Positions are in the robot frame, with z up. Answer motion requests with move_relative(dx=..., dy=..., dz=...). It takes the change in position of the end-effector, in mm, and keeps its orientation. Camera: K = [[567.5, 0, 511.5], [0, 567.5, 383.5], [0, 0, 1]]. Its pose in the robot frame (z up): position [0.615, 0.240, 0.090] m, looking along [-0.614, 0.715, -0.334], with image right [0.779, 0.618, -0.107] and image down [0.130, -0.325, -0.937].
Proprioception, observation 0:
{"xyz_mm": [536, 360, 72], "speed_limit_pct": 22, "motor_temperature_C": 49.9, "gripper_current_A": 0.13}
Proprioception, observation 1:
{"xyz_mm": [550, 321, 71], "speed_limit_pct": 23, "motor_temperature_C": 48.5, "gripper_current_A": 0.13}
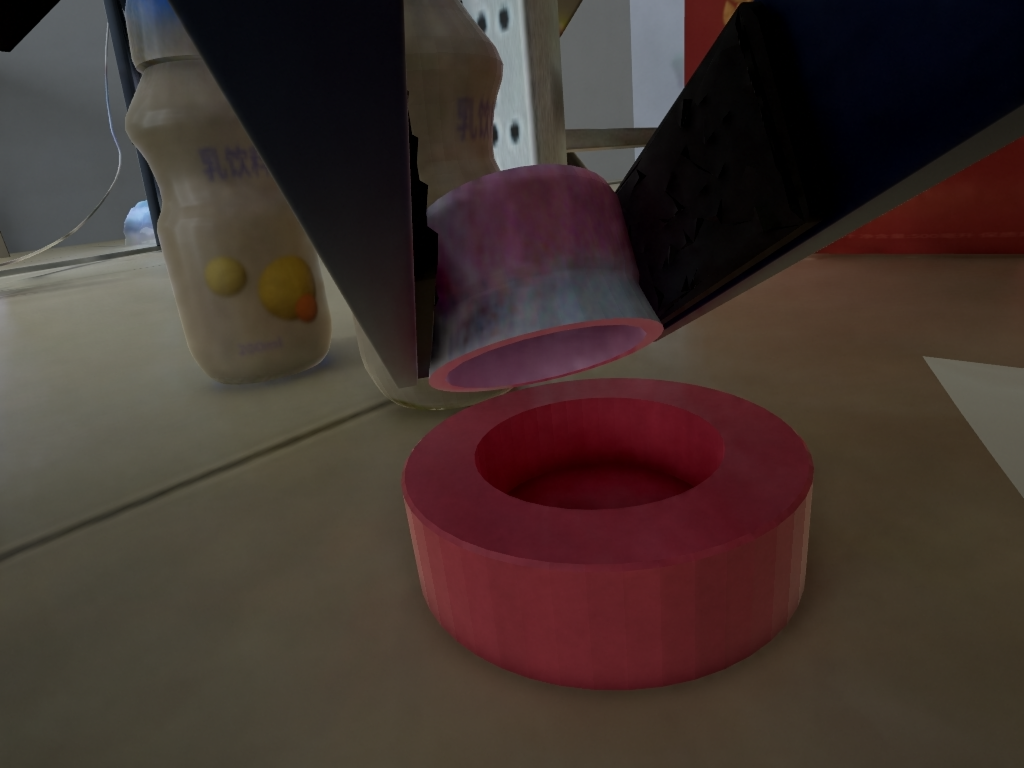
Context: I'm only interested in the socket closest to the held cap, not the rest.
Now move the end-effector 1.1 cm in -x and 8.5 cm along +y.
move_relative(dx=-11, dy=85, dz=0)
